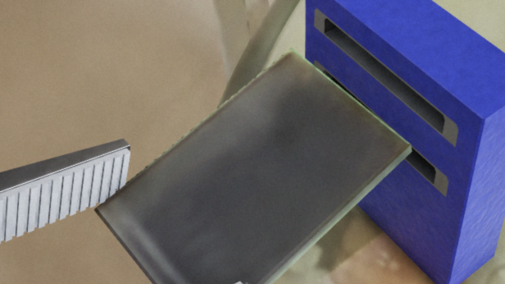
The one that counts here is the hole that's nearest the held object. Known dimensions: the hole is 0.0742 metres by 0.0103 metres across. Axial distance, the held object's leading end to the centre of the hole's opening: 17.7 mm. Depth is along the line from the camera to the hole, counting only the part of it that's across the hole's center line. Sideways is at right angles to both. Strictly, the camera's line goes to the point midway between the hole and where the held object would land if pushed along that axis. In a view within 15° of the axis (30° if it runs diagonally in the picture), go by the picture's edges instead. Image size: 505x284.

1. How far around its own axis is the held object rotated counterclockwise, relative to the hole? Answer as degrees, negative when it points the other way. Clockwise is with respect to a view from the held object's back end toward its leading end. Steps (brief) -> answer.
Across its leading end, its midline runs from (292, 50) to (411, 147)
Matched to the hole, that would run from (292, 50) to (411, 146)
So it's rolled about 1° clockwise
Answer: -1
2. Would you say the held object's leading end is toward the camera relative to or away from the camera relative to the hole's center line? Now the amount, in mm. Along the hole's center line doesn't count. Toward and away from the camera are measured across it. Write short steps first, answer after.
Leading end at (348, 95), hole at (380, 72)
Gap along the axis ≈ 17.7 mm
Pushed straight in, it lands at (380, 76)
Its miss has a component of 2.0 px away from the camera
Scale that way ≈ 1.2 px/mm
Offset = 2.0 / 1.2 = 1.7 mm
Answer: Away, 1.7 mm
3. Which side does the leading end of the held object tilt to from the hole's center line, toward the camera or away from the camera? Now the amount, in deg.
Toward, 9°
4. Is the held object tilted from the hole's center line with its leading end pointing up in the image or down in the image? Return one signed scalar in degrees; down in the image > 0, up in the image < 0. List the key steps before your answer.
Leading end at (348, 95)
50 mm back along its center line: (256, 176)
If it were straight, that would be at (248, 155)
The difference has a component of 22.6 px down in the image
At about 2.64 px/mm, that's 22.6 / 2.64 = 8.6 mm
Its back end leans asin(8.6 / 50) = 10° that way, so its leading end points up in the image
Answer: -10
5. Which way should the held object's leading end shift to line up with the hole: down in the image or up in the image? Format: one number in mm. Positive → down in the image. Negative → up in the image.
-1.7
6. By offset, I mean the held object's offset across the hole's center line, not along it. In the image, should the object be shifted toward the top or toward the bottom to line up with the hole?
Toward the top
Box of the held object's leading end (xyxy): [291, 45, 412, 151]
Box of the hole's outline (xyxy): [324, 16, 445, 134]
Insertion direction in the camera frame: [0.78, -0.39, 0.48]
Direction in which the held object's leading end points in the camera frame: [0.73, -0.58, 0.36]
